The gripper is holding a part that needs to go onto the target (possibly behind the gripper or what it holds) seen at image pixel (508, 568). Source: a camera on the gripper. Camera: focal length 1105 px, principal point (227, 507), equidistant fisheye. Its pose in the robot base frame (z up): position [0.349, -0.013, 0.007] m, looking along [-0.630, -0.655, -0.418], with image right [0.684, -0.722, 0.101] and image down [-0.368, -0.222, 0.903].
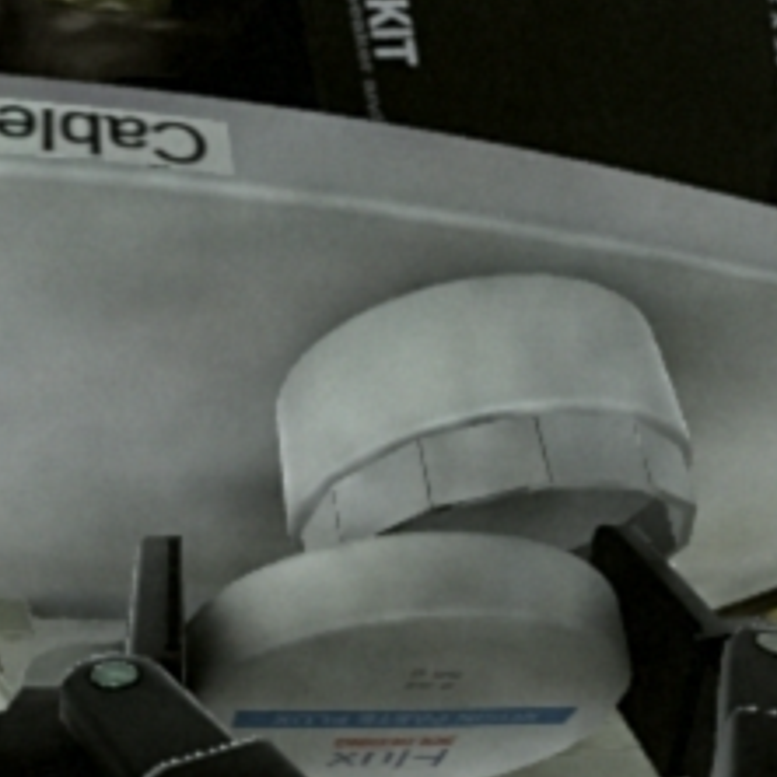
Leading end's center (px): (397, 644)
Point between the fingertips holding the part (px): (385, 575)
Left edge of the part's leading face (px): (184, 676)
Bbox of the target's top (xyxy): [315, 480, 696, 634]
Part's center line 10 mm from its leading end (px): (405, 708)
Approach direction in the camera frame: [-0.10, -0.90, 0.42]
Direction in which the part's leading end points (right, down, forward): [-0.04, -0.83, 0.55]
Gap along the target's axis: 7.8 mm
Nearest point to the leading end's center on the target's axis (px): (518, 619)
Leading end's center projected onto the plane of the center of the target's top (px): (389, 593)
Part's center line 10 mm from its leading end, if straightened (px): (408, 711)
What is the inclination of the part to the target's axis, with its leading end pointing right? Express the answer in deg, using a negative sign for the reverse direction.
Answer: 1
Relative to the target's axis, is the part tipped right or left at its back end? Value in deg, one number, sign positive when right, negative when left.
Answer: -1
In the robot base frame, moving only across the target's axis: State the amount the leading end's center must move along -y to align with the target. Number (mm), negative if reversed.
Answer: 8.6
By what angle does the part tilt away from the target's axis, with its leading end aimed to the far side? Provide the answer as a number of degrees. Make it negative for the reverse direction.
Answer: 9
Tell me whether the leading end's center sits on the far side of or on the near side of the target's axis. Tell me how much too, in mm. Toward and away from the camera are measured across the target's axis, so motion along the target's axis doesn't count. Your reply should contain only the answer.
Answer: Far side, 1.0 mm
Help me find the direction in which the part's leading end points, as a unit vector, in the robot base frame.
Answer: [-0.06, -0.15, -0.99]
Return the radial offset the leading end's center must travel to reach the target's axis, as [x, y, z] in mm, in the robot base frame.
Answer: [15.5, -8.6, 0.0]
